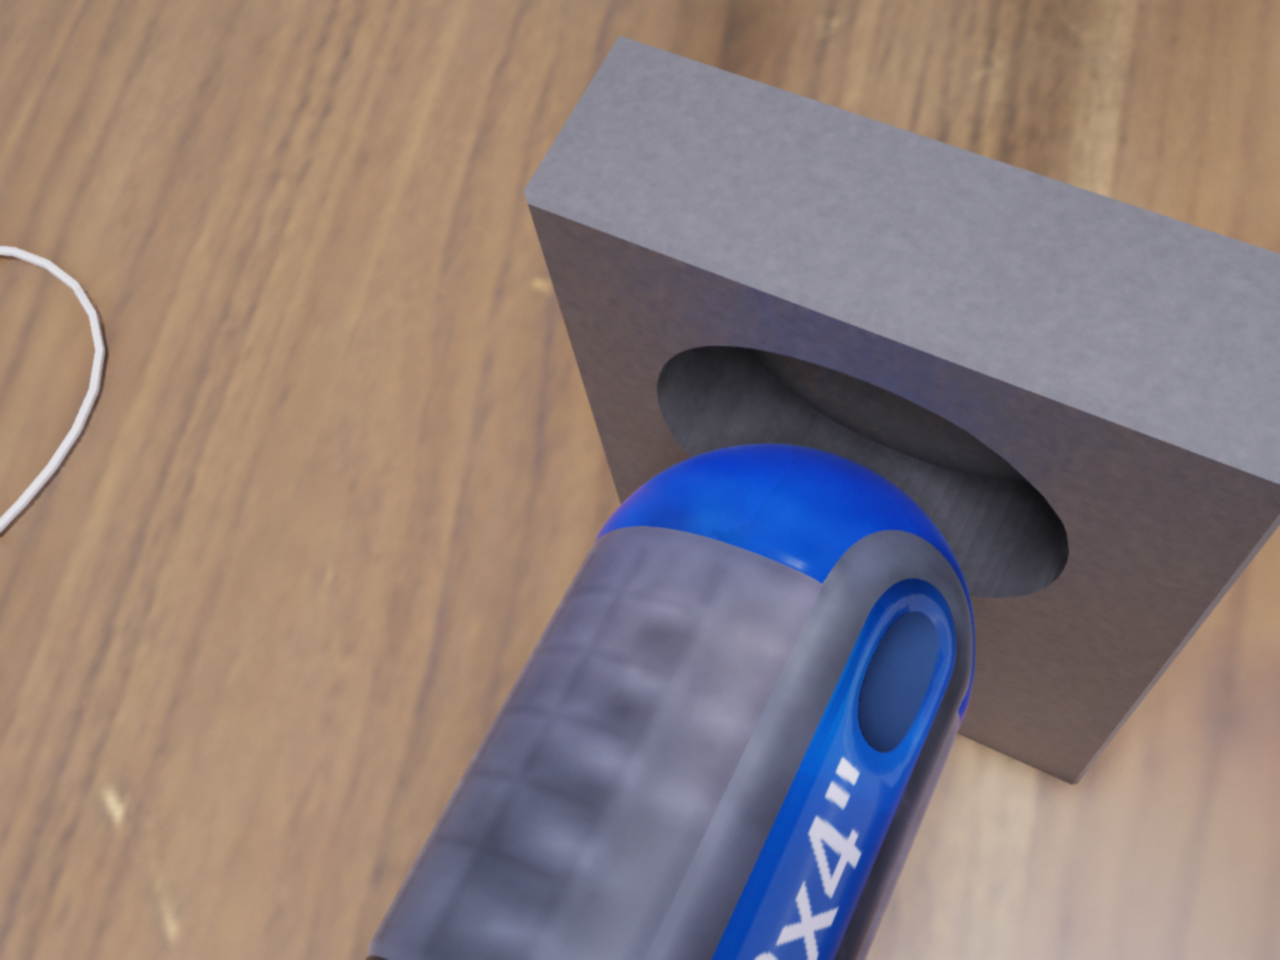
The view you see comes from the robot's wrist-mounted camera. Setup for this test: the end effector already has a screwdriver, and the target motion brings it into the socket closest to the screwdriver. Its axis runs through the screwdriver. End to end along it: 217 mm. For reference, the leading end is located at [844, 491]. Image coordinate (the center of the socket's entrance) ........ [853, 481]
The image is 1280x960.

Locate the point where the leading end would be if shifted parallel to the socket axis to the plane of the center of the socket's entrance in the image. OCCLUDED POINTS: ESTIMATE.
[846, 487]

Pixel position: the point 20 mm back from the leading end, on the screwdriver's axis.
[748, 686]

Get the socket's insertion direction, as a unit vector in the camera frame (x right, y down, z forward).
[0.45, -0.84, 0.32]

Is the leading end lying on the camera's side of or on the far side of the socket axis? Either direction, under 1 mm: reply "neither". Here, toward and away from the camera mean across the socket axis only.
far side

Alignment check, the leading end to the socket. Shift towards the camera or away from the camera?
towards

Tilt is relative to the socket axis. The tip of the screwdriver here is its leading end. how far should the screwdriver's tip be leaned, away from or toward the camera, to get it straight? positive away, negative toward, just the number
-7°

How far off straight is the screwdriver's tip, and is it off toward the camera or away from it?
7°, away from the camera

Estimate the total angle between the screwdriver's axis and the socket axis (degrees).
7
